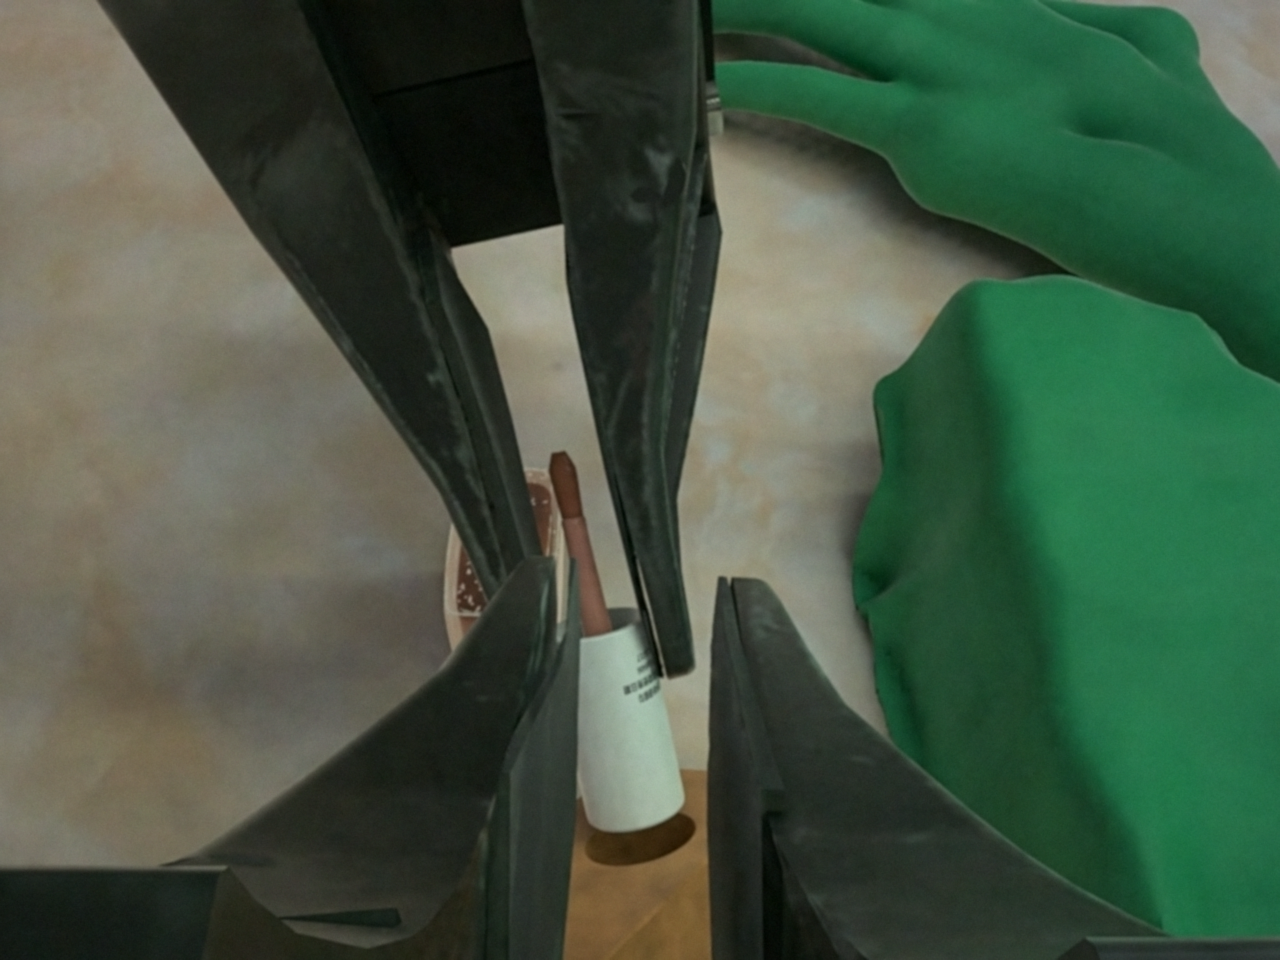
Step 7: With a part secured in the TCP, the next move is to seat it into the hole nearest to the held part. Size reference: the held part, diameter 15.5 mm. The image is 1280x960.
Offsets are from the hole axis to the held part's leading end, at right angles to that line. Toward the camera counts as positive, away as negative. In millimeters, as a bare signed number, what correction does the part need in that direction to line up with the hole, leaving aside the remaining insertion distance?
4.6

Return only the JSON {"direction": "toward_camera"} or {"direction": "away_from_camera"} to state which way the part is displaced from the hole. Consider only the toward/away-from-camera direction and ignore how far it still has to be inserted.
{"direction": "away_from_camera"}
